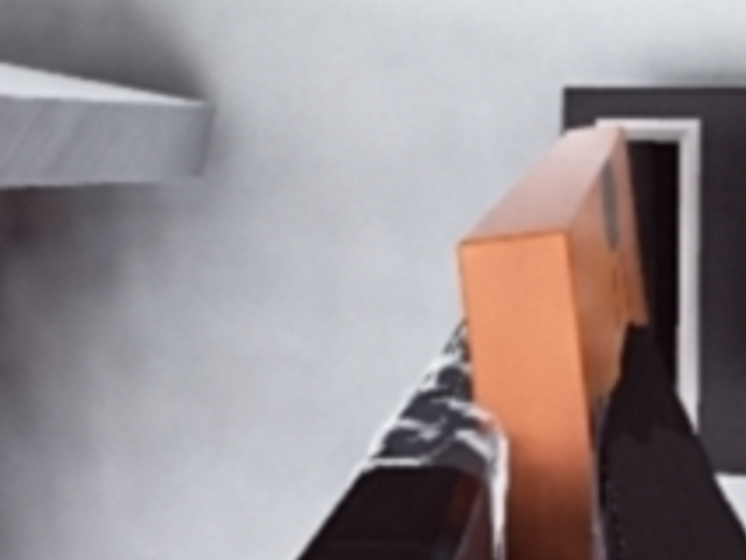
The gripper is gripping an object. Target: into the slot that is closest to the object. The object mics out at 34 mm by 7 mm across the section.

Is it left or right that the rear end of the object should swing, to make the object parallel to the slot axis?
left

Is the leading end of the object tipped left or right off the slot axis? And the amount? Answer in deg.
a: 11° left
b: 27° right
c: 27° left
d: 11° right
a

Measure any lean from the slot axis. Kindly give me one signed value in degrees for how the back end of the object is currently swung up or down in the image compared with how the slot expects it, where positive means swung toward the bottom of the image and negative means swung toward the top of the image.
+5°

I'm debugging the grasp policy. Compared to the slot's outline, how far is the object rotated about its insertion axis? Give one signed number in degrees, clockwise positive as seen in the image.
-7°

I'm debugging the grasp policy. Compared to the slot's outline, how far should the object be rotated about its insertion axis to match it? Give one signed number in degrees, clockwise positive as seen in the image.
7°

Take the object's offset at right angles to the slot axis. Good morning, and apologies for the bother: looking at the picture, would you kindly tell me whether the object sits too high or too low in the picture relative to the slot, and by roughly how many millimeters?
Too high, by 3 mm

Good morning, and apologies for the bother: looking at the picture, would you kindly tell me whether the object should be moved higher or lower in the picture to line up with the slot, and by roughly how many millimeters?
Lower, by 3 mm

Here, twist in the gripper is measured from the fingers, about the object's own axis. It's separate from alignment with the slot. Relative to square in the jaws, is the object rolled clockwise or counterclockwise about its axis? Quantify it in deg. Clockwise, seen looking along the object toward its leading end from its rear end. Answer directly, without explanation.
8° counterclockwise

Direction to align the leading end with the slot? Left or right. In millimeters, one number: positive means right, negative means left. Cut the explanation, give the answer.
-1

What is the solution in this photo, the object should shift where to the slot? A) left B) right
A

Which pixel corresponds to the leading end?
(611, 269)

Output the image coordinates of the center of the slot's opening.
(646, 275)

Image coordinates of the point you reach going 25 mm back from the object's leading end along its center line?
(601, 309)

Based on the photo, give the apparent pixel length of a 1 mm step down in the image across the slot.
7.7

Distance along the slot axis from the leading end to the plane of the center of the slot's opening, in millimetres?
Can't tell exactly when looking along the axis: probably 19 to 42 mm. A look from the side would help.

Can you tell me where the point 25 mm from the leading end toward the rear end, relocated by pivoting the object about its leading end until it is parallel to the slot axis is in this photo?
(555, 288)

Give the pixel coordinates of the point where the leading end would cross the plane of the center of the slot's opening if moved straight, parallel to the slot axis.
(651, 256)
